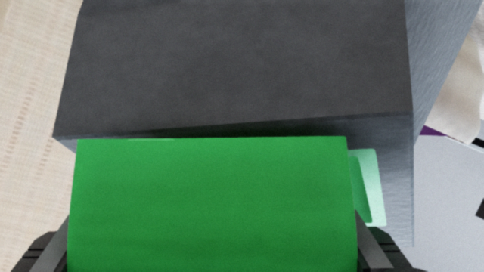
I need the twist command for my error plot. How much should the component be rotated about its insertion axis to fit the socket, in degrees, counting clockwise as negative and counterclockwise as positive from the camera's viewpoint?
17°

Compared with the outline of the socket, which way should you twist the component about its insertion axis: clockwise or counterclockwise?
Twist it counterclockwise.

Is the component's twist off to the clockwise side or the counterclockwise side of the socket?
clockwise

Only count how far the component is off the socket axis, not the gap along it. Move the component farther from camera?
Yes

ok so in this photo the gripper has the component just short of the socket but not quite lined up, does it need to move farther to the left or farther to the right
farther to the right

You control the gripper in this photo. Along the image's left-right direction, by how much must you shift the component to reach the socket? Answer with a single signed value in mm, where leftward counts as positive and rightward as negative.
-16.5 mm

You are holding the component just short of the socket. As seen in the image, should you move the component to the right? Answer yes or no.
Yes

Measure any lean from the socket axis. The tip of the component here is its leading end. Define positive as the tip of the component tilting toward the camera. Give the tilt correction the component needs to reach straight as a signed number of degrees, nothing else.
3

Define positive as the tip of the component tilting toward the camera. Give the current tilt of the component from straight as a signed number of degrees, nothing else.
-3

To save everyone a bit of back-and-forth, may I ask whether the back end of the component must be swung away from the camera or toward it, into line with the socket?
Away

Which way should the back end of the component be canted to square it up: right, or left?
It should be canted left.

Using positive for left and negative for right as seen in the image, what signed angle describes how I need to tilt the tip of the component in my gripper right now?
-4°

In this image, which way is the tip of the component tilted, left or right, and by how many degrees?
Left, 4 degrees
